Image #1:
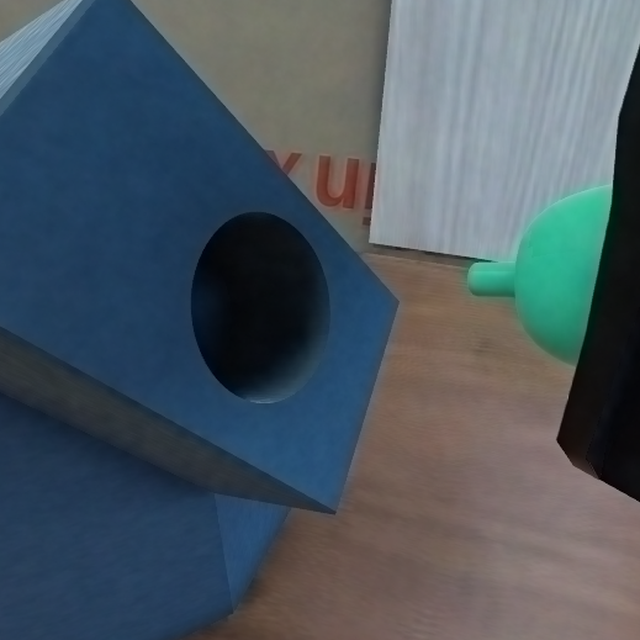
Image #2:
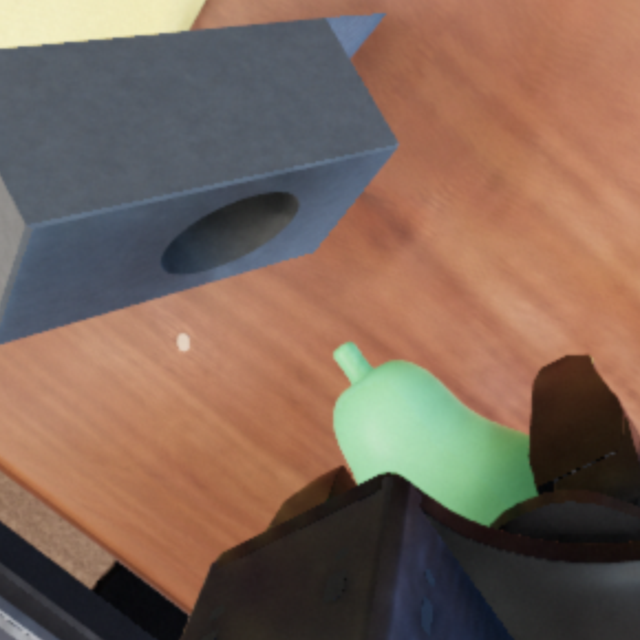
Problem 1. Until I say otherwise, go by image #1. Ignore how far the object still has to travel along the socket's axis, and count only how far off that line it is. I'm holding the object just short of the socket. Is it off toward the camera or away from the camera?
It's off away from the camera.
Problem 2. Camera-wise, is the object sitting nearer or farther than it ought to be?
farther
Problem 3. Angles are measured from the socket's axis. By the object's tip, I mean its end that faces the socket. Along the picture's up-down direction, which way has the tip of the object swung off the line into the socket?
Upward
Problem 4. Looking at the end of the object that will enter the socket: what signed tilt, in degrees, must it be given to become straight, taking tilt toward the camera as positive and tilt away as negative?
-6°
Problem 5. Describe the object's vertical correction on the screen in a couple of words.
Move it down
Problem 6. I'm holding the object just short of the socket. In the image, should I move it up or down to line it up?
down
